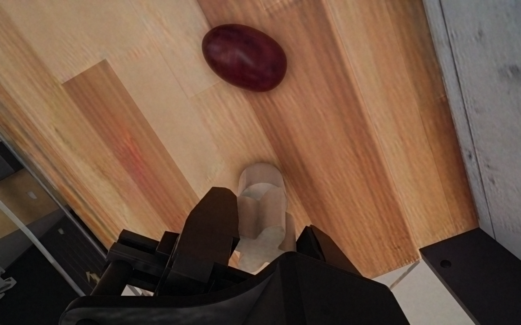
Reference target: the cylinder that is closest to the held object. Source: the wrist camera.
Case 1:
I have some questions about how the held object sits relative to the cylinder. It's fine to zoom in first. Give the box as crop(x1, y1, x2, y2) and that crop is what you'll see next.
crop(150, 110, 330, 290)
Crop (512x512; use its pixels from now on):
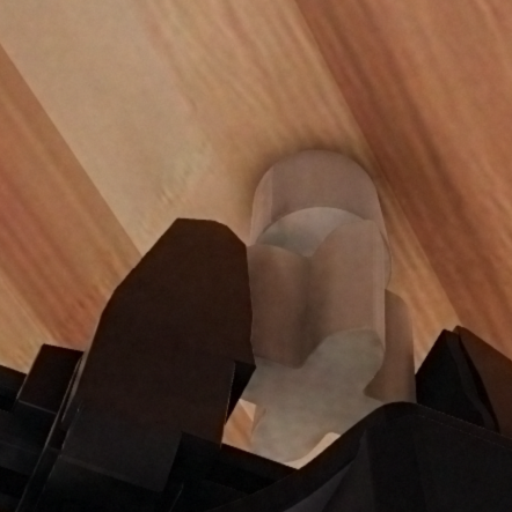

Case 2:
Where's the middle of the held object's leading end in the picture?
(323, 287)

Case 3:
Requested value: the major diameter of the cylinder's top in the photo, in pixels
145 px

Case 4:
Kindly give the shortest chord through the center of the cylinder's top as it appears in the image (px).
126 px

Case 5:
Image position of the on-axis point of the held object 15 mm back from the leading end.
(318, 353)

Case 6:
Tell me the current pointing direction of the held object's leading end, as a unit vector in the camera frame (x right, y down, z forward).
[0.06, -0.53, 0.84]

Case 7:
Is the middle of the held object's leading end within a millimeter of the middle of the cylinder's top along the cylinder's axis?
No

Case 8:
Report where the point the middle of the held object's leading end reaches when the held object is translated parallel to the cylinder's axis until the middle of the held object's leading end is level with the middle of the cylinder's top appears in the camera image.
(318, 225)

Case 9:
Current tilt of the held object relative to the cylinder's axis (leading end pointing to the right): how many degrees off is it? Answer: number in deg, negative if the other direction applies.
6

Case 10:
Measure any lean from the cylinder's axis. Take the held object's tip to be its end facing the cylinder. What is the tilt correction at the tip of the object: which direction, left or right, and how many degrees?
Left, 6°

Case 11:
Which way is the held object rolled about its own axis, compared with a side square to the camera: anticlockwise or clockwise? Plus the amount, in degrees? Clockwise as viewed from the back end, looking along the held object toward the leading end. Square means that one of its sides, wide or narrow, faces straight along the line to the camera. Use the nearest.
Anticlockwise, 22°

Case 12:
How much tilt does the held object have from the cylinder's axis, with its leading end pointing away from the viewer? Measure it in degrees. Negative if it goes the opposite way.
-11

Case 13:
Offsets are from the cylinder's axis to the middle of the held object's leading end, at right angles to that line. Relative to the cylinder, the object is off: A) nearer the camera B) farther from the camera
A

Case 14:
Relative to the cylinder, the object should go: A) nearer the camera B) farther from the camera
B
